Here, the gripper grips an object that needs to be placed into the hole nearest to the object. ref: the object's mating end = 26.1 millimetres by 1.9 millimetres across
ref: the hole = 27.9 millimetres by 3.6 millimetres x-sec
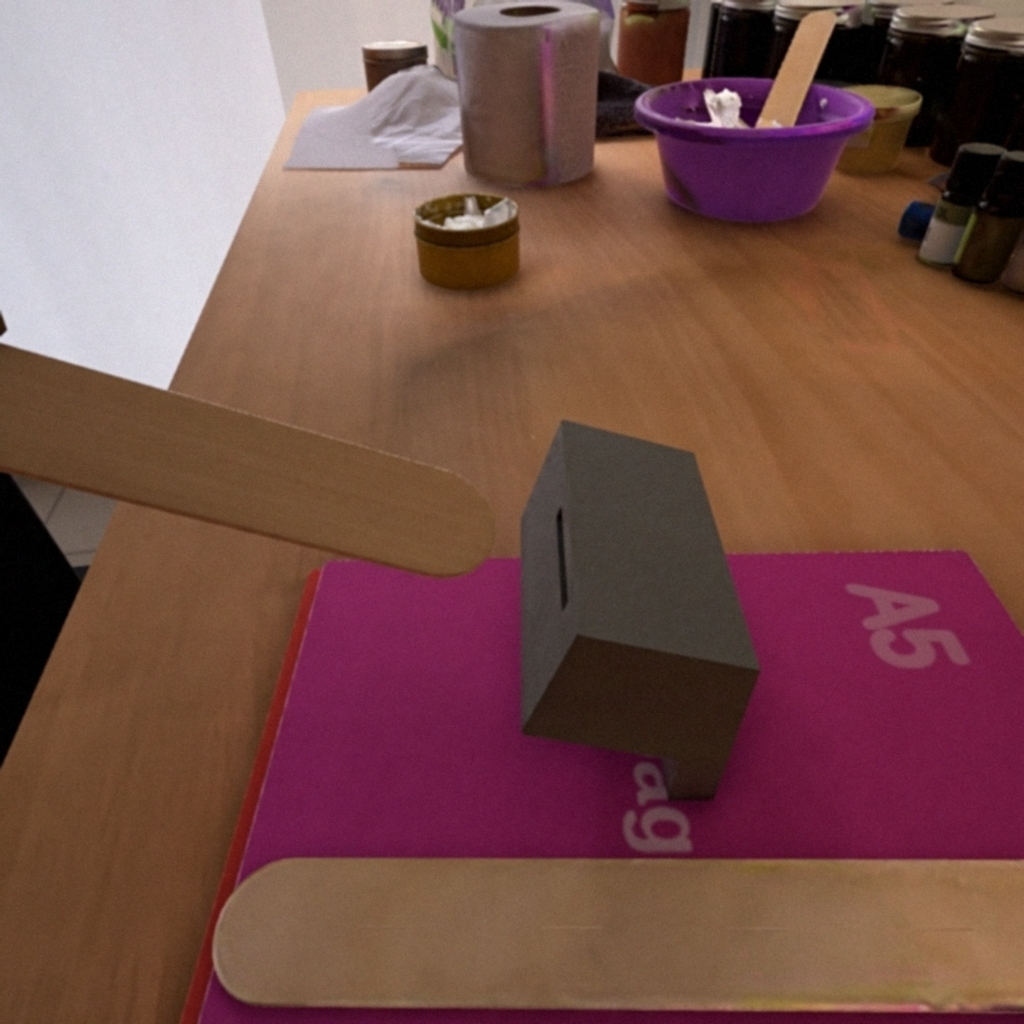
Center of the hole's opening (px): x=561, y=556
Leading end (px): x=494, y=536
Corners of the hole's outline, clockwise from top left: x=561, y=504, x=568, y=602, x=561, y=614, x=556, y=516
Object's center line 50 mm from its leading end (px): x=247, y=468
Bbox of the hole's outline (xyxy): [556, 504, 568, 614]
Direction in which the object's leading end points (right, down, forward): [0.93, 0.27, 0.24]
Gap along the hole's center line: 13.9 mm
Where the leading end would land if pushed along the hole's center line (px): x=558, y=550
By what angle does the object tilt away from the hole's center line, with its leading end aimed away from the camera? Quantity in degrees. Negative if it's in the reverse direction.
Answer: +3
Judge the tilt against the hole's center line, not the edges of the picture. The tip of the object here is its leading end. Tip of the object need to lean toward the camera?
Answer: Yes
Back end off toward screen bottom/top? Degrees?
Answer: Toward screen top, 3°
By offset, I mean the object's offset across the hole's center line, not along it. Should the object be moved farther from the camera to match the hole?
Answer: No
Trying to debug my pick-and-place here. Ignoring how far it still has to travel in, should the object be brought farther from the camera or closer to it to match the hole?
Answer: Closer
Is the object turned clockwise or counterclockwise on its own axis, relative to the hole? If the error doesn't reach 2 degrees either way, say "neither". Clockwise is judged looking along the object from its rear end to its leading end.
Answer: Clockwise
